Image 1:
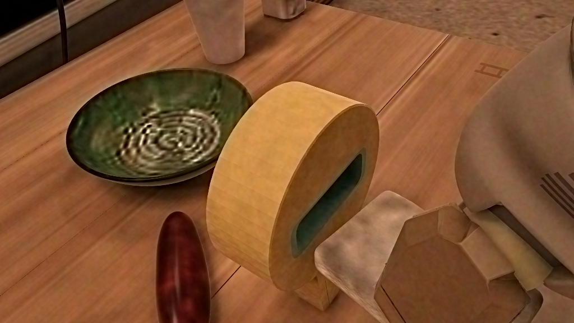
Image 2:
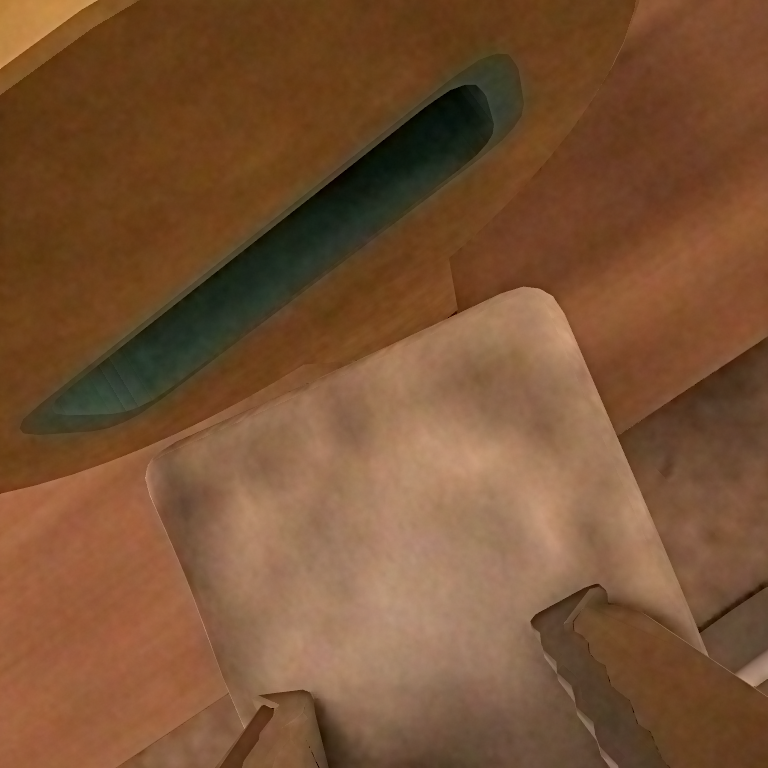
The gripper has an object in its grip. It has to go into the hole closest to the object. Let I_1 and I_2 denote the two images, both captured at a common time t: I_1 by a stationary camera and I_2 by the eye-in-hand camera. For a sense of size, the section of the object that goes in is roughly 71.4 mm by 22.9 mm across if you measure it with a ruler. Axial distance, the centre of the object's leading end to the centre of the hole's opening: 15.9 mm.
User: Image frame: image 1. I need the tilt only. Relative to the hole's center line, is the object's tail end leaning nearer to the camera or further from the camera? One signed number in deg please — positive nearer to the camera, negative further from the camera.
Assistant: 6

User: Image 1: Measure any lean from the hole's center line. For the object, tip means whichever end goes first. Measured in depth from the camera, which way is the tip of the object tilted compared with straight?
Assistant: Away from the camera

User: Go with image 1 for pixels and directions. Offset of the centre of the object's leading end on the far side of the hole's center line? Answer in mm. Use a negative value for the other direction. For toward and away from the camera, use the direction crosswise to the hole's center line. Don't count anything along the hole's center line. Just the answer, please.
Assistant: 6.8

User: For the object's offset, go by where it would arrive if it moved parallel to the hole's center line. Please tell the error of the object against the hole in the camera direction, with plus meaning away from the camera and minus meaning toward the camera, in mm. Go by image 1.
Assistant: +6.8 mm

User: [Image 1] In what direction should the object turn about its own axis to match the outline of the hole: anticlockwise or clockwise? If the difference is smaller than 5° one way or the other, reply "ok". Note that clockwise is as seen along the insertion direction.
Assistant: ok
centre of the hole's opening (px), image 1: [331, 200]
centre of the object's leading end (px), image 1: [350, 224]
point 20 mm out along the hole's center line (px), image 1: [359, 213]
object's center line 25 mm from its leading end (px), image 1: [381, 247]
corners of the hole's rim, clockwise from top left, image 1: [362, 149], [361, 179], [298, 255], [295, 226]
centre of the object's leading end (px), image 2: [339, 370]
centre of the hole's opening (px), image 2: [277, 270]
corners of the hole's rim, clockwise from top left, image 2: [28, 416], [477, 66], [498, 140], [137, 413]
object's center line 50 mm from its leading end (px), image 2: [462, 666]
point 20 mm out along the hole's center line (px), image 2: [349, 380]
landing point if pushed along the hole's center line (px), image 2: [287, 291]
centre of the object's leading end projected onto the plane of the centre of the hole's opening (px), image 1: [329, 213]

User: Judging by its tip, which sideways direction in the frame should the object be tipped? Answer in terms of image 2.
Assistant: Left

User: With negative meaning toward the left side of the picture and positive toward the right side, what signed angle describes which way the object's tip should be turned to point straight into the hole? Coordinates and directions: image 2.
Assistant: -11°
